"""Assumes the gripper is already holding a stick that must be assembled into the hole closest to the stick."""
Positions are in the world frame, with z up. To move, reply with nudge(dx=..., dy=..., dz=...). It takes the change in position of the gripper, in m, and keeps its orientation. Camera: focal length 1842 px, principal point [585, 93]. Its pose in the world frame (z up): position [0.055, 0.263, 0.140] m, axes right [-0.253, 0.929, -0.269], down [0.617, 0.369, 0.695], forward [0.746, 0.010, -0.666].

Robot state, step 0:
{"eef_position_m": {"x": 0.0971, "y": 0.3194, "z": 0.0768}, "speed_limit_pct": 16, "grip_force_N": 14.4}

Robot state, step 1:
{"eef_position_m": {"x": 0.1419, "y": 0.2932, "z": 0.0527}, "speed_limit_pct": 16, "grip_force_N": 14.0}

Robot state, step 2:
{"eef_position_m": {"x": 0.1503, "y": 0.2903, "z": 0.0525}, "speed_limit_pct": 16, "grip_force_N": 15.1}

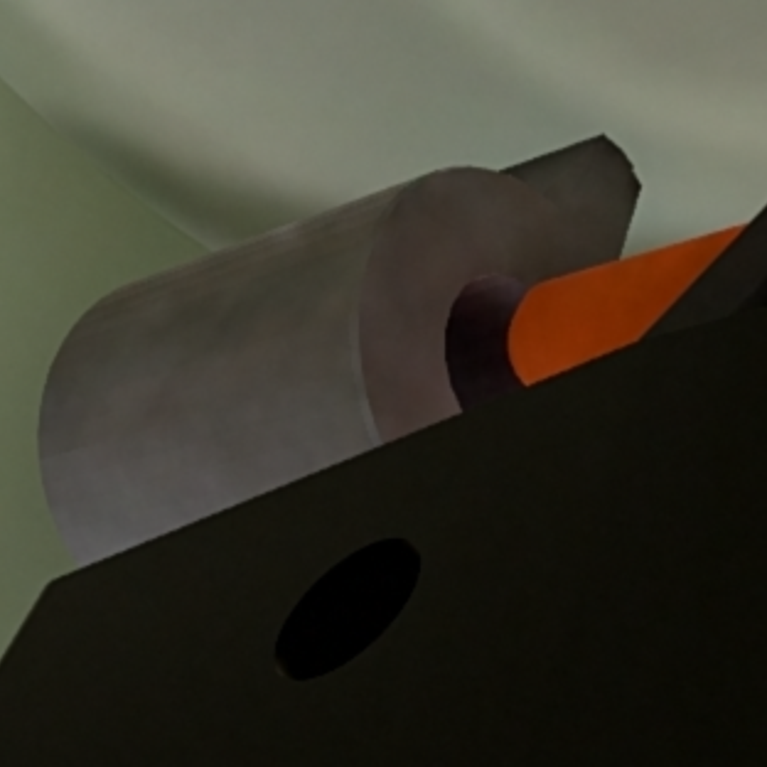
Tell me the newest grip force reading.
15.1 N

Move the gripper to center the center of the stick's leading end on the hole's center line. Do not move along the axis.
nudge(dx=-0.0008, dy=-0.0010, dz=0.0019)
